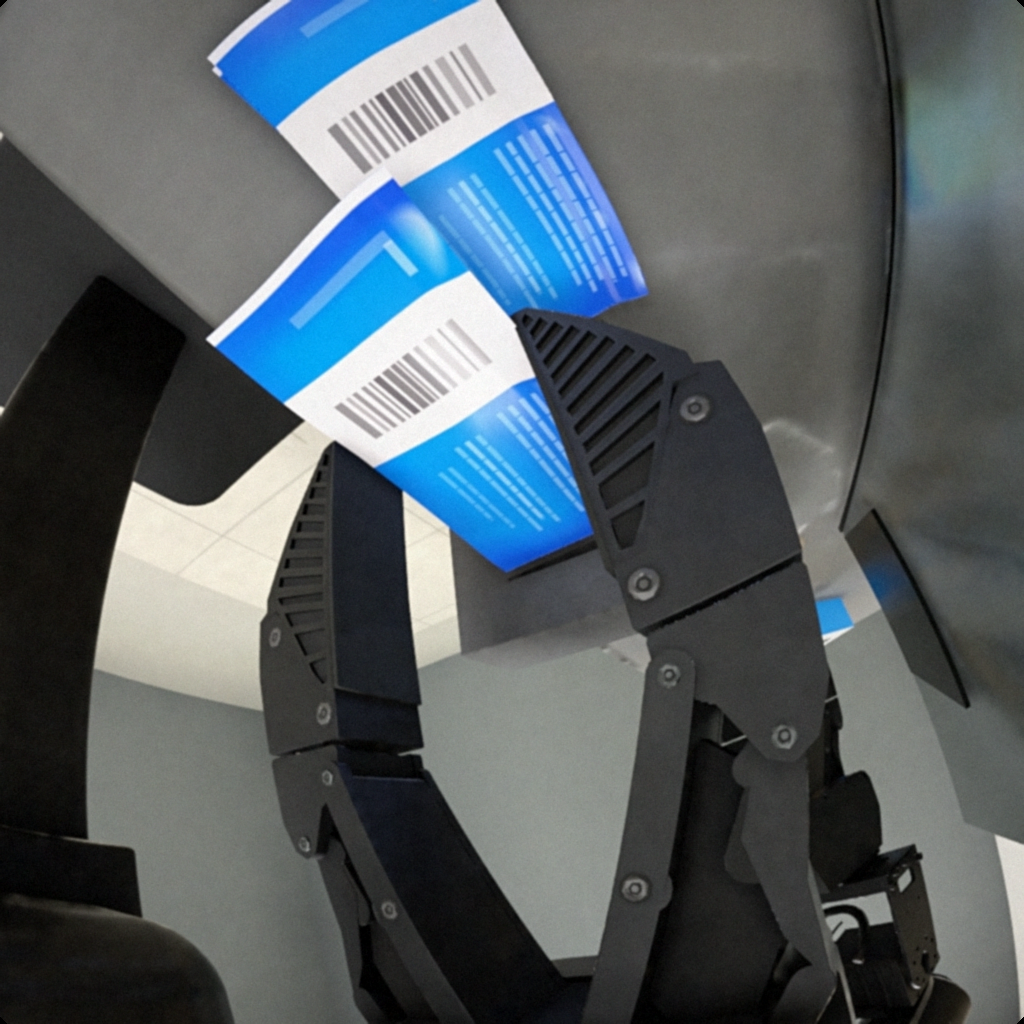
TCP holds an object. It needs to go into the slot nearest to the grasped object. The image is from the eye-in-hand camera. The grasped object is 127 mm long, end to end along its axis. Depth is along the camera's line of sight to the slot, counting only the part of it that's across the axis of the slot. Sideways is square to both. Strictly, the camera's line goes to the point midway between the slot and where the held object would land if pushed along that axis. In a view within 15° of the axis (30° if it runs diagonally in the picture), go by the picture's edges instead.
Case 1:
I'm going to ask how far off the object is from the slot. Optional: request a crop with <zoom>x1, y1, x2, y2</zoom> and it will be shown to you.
<zoom>220, 190, 760, 730</zoom>
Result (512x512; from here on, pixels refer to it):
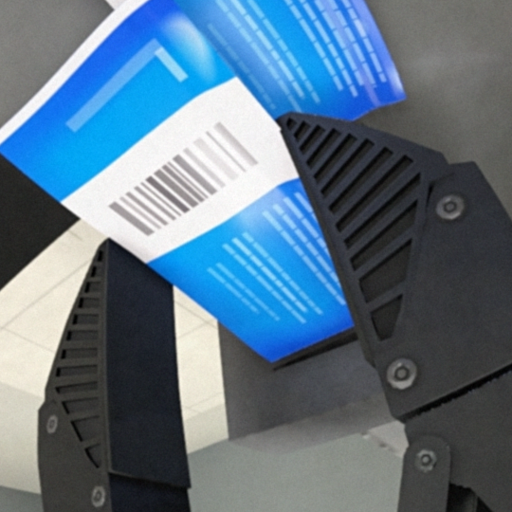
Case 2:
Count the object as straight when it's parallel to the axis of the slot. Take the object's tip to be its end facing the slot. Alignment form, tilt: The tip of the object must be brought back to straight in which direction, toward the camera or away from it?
The tip must be brought back 7° away from the camera.
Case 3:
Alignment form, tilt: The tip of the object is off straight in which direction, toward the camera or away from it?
The tip is off straight by 7° toward the camera.
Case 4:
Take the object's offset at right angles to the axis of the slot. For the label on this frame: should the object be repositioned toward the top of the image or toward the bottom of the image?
Bottom
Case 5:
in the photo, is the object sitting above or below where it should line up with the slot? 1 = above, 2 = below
1
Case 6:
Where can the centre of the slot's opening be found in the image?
(338, 341)
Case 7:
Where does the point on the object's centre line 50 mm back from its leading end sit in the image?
(259, 258)
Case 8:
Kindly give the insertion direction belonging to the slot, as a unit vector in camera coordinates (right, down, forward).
[0.49, 0.40, 0.77]
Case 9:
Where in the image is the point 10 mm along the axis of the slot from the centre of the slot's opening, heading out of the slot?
(328, 332)
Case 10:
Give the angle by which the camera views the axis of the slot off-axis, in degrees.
31 degrees
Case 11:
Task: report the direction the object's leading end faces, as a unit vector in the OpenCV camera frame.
[0.54, 0.48, 0.69]
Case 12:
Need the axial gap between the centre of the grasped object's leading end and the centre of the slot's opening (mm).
4.0 mm
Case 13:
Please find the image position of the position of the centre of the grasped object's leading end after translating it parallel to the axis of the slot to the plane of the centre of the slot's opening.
(341, 338)
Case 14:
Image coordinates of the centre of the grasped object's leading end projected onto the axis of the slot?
(334, 338)
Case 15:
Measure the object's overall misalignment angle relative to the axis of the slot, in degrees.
7 degrees
